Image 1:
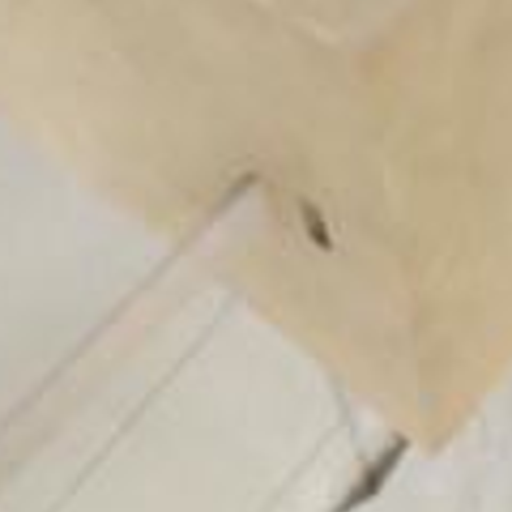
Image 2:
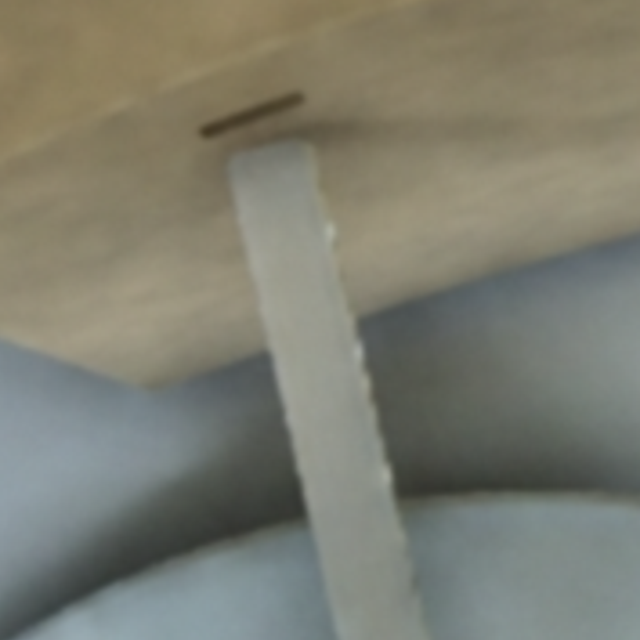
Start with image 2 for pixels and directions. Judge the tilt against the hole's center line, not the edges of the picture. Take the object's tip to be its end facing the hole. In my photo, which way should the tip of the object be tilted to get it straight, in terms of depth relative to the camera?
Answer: Away from the camera
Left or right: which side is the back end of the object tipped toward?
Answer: Left
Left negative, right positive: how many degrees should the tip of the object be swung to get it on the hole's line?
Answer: -5°
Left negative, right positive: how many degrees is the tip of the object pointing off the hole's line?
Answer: 5°
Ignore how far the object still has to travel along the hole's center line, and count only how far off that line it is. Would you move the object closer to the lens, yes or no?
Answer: Yes
